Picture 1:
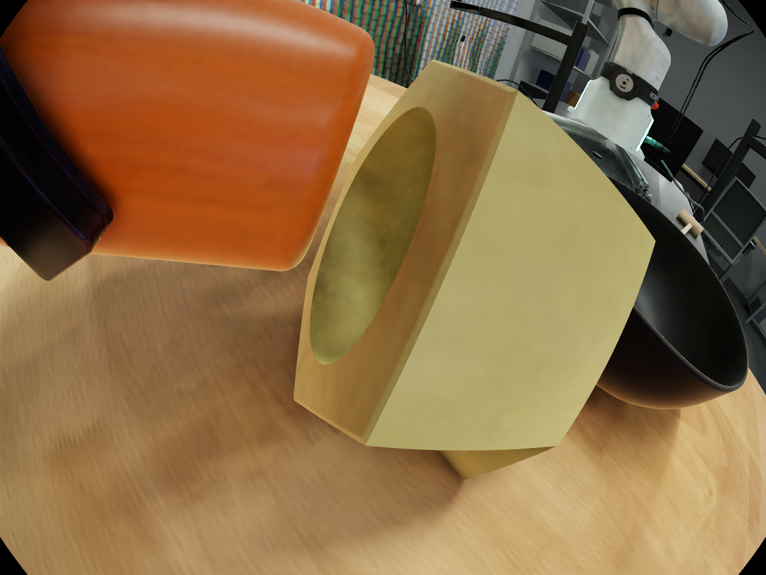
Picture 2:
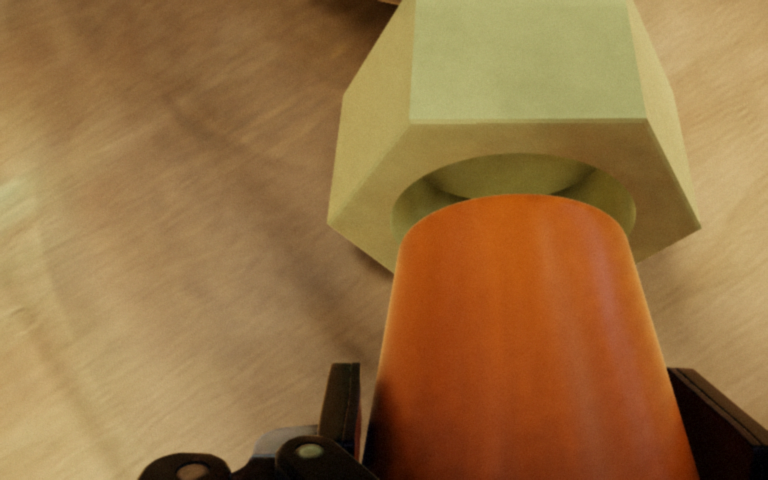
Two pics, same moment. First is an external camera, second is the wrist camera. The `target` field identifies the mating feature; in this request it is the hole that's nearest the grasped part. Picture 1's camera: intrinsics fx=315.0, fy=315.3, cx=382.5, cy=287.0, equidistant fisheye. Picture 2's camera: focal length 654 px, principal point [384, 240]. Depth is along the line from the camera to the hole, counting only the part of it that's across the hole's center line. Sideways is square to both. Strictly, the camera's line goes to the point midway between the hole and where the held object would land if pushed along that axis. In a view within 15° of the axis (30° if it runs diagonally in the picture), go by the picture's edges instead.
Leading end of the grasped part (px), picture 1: [332, 153]
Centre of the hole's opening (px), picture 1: [356, 229]
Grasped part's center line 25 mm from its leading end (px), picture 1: [228, 125]
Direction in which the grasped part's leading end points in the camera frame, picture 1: [0.91, 0.22, 0.34]
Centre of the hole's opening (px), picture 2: [508, 227]
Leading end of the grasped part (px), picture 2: [509, 240]
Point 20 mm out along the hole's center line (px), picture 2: [511, 289]
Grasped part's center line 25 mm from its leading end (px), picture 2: [514, 334]
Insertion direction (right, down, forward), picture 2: [0.07, -0.86, 0.51]
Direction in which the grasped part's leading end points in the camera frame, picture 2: [0.03, -0.90, 0.43]
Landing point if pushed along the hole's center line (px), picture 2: [507, 196]
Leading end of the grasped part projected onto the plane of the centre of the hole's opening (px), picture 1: [385, 176]
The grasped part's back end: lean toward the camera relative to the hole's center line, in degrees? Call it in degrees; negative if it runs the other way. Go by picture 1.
-1
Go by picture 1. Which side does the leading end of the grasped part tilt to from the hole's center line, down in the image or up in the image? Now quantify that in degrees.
5° up
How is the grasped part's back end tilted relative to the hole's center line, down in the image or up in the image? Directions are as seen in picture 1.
Down
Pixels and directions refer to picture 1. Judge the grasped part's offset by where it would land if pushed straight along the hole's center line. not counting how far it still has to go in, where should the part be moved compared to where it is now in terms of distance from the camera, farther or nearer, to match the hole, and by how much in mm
farther, 5.3 mm
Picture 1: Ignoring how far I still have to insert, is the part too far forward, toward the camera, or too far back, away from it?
It's too far forward.
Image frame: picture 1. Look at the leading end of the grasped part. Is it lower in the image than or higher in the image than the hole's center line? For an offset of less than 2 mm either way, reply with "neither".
Higher
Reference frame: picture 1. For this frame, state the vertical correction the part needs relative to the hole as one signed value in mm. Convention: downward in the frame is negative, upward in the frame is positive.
-14.8 mm
